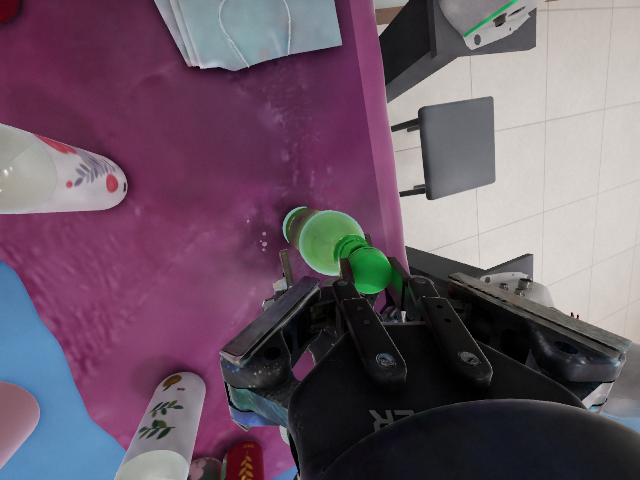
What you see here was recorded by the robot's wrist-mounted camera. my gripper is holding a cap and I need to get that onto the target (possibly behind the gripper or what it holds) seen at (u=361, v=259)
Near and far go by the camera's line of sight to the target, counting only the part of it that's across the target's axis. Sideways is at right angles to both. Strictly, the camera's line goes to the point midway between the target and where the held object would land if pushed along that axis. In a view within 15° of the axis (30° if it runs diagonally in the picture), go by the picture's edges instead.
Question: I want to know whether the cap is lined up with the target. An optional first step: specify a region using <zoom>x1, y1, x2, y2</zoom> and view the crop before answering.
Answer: <zoom>320, 220, 420, 320</zoom>
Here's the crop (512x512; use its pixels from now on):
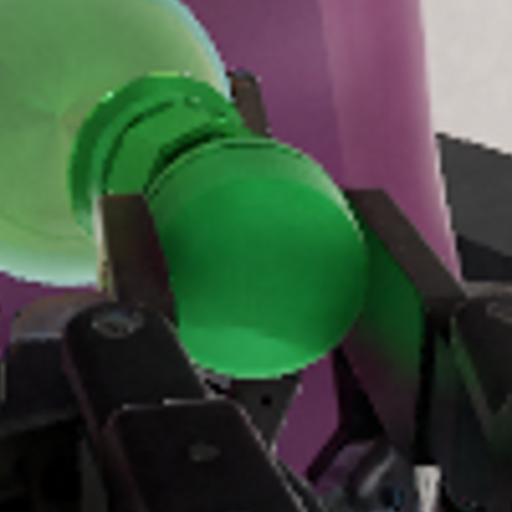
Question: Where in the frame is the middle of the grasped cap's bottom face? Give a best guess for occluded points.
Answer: (239, 233)
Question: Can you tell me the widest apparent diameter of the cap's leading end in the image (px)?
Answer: 210 px
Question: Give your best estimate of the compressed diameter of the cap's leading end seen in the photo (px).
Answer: 188 px
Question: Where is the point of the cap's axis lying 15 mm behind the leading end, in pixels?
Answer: (258, 281)
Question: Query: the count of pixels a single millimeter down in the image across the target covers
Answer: 6.8
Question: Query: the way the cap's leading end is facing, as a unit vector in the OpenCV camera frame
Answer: [0.03, -0.31, 0.95]
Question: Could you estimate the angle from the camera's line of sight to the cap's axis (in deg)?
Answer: 26 deg
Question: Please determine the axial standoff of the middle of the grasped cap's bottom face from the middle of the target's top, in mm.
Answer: 7 mm
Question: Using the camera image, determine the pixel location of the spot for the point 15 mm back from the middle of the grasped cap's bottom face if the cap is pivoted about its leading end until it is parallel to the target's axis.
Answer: (295, 265)
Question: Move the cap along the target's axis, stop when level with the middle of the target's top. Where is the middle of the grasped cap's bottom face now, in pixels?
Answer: (216, 220)
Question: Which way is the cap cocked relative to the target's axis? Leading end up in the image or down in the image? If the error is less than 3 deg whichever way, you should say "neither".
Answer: up
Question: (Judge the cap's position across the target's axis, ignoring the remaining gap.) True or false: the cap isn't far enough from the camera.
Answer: False
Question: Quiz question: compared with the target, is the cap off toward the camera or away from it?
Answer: Away from it
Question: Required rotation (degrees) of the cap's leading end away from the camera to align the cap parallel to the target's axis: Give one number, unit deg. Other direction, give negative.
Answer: -13
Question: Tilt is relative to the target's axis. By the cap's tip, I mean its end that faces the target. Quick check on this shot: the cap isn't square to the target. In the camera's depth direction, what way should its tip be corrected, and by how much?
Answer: Toward the camera, 13°
